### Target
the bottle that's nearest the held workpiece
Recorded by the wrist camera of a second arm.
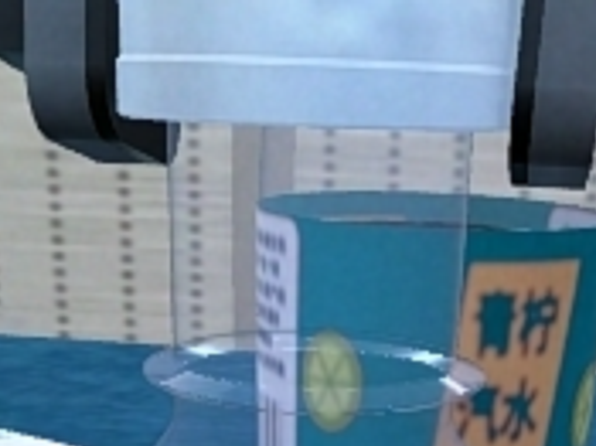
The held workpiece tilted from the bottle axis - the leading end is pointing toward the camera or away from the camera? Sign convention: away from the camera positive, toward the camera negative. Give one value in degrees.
-0.7
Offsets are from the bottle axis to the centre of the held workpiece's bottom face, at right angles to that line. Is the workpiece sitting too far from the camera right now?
Yes
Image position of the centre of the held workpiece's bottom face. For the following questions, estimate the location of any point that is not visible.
(320, 122)
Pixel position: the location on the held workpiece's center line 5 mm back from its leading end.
(321, 55)
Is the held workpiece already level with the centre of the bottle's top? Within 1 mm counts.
No
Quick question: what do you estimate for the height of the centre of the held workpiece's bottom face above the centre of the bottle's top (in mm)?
18.8 mm
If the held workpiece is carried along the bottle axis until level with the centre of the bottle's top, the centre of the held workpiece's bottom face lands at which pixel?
(314, 349)
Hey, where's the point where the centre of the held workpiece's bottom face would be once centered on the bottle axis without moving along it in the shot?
(322, 123)
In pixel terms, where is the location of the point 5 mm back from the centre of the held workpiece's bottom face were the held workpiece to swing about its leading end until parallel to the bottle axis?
(321, 55)
